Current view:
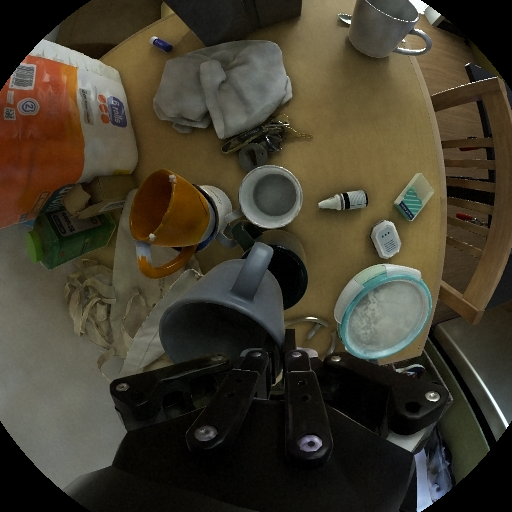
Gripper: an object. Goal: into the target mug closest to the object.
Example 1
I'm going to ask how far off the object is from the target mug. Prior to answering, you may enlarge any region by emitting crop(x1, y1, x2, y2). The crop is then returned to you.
crop(190, 190, 370, 370)
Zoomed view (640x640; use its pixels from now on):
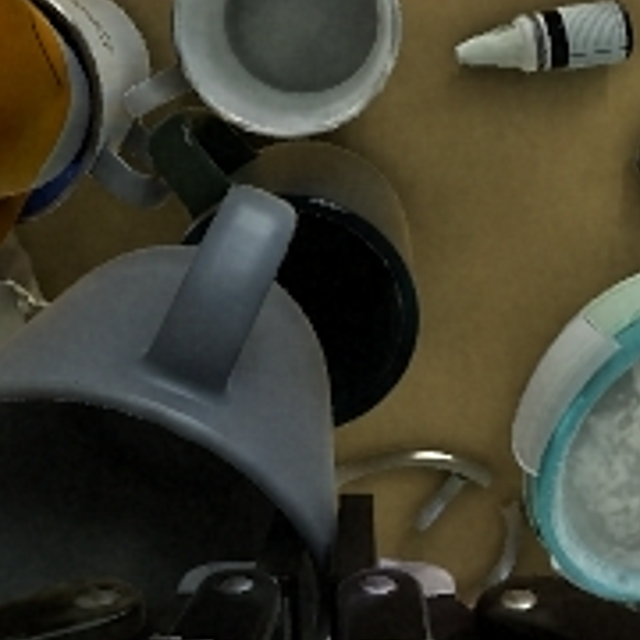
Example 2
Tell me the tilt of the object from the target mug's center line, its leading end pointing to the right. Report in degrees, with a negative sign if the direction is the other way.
-1
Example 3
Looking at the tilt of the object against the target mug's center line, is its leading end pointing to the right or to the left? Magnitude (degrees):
Left, 1°
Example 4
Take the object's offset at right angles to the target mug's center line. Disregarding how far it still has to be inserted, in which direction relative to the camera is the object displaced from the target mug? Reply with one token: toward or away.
toward
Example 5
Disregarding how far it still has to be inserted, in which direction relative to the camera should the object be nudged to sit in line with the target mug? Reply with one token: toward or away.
away
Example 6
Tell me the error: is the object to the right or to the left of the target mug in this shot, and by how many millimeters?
To the left, 24 millimeters
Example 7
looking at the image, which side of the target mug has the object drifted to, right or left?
left
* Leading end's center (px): [188, 370]
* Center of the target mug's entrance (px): [285, 325]
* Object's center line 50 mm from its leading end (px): [141, 479]
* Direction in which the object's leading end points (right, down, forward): [0.15, -0.33, 0.93]
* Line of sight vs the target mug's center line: 26°
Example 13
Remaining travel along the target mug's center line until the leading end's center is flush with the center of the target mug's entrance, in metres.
Unclear at this size: probably 0.042 to 0.069 m. A closer look would help.
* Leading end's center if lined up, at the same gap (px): [262, 417]
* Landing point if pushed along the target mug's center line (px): [226, 286]
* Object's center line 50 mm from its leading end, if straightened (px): [138, 477]
